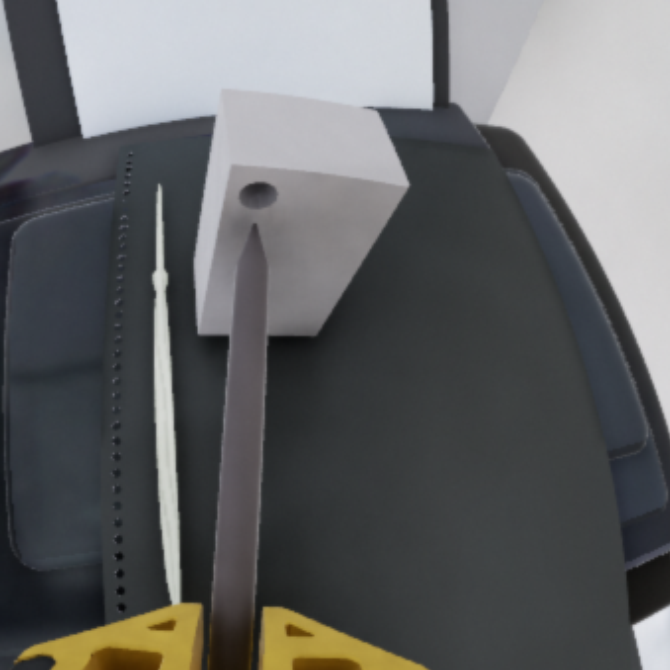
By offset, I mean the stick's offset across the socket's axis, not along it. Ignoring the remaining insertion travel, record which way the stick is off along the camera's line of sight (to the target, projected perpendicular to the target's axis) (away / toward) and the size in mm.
Away, 8.5 mm

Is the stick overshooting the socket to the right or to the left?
left

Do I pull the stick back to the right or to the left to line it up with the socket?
right

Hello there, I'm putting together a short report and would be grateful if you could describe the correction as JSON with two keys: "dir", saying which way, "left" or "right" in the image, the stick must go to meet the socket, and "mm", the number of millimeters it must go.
{"dir": "right", "mm": 1.9}

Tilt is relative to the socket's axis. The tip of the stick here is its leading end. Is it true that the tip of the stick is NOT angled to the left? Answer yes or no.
yes
